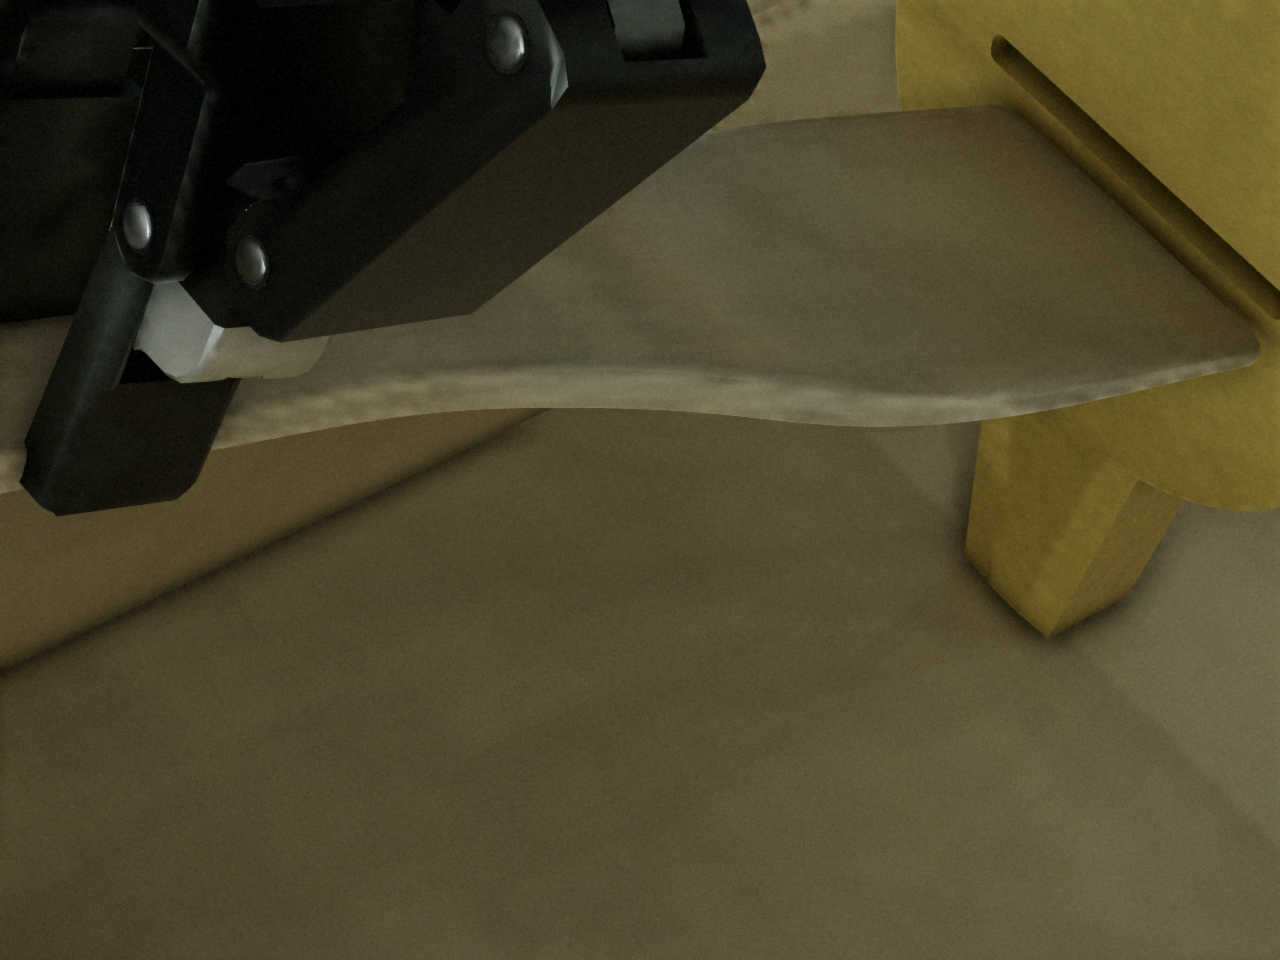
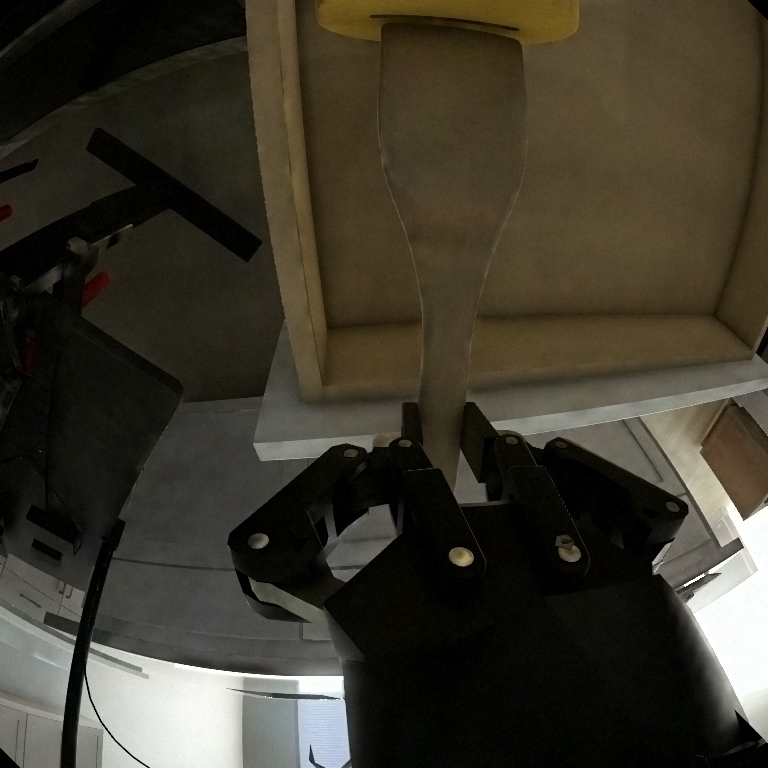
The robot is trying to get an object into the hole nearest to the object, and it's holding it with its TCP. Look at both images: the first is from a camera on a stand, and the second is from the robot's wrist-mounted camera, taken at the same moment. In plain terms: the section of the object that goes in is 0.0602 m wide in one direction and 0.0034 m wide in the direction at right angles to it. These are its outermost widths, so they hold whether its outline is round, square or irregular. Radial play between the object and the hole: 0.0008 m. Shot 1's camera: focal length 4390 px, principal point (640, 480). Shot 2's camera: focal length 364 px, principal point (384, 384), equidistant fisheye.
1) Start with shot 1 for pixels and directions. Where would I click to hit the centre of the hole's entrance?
(1134, 174)
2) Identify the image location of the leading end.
(1135, 228)
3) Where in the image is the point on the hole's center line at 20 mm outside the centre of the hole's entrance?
(1029, 224)
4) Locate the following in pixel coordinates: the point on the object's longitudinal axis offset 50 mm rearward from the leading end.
(879, 269)
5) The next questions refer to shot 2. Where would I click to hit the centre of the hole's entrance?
(447, 19)
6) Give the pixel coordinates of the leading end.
(453, 27)
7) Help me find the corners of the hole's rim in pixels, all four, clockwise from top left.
(369, 14), (521, 29), (516, 31), (369, 18)
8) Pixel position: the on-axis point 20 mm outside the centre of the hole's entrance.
(448, 61)
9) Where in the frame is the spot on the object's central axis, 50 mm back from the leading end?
(455, 126)
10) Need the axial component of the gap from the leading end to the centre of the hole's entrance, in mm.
2 mm
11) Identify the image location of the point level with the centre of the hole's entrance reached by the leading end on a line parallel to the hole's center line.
(453, 24)
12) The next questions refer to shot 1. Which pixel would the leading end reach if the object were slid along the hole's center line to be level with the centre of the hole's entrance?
(1144, 224)
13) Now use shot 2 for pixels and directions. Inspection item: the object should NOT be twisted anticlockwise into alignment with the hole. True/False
True
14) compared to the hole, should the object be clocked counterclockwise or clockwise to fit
clockwise
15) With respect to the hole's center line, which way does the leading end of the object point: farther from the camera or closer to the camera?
Farther
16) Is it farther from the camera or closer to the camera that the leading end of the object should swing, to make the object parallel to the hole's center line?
Closer
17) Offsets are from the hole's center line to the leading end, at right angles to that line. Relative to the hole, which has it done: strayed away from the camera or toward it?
away
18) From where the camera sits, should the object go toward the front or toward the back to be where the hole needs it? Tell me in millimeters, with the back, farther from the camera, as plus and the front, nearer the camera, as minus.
-7 mm
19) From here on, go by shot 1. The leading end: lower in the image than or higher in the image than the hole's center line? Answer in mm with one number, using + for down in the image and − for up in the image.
+7
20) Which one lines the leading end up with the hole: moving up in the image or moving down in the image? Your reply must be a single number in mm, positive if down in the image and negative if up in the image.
-7
